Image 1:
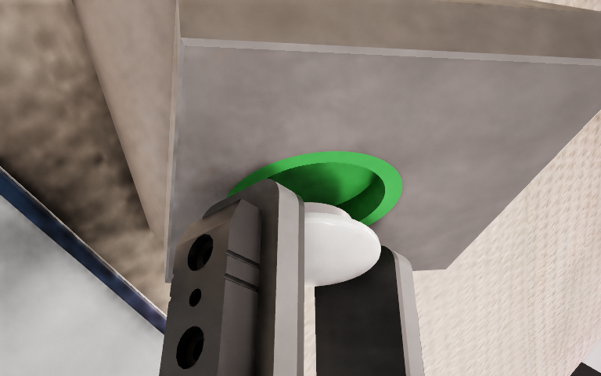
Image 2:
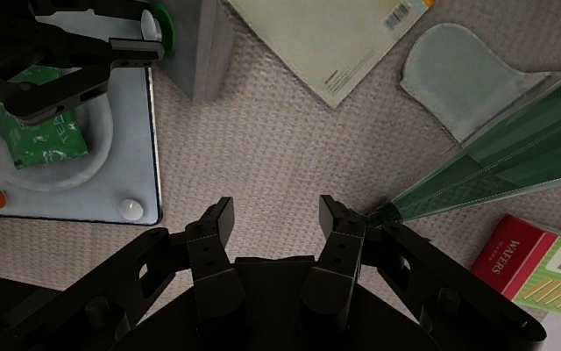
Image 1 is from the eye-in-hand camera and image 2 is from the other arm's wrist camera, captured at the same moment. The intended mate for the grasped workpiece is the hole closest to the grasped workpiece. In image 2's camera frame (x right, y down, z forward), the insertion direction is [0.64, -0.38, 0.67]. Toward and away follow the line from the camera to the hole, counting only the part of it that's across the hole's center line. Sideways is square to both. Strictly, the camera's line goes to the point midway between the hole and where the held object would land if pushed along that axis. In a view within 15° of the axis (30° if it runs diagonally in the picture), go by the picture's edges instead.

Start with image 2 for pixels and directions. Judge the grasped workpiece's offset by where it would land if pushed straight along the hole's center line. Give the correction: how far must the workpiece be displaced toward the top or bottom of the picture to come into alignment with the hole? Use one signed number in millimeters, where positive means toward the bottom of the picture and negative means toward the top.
-1 mm

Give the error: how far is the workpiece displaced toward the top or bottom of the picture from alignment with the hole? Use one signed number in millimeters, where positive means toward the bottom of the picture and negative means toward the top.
+1 mm

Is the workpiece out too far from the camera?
Yes

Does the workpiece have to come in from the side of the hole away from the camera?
Yes

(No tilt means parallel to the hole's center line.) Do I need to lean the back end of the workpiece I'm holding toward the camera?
Yes.

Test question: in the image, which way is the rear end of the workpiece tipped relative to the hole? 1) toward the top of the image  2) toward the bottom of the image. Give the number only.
1

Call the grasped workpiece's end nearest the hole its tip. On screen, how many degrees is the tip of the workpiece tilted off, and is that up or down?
4°, down
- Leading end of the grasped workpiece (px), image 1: (307, 226)
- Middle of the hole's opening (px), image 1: (313, 203)
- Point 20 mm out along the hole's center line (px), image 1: (329, 292)
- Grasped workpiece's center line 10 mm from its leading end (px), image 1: (308, 269)
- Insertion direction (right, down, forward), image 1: [-0.14, -0.85, 0.51]
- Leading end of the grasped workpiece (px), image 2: (157, 32)
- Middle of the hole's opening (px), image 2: (163, 30)
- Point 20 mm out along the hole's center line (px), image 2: (138, 29)
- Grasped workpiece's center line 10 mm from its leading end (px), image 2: (144, 30)
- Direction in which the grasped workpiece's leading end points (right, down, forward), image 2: [0.72, -0.28, 0.63]
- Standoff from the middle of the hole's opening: 4 mm
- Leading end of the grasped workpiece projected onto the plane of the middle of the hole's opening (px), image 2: (162, 32)
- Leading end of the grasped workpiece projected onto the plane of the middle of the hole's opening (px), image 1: (304, 208)

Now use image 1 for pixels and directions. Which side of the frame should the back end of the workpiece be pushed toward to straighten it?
Right

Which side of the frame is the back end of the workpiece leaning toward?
Left
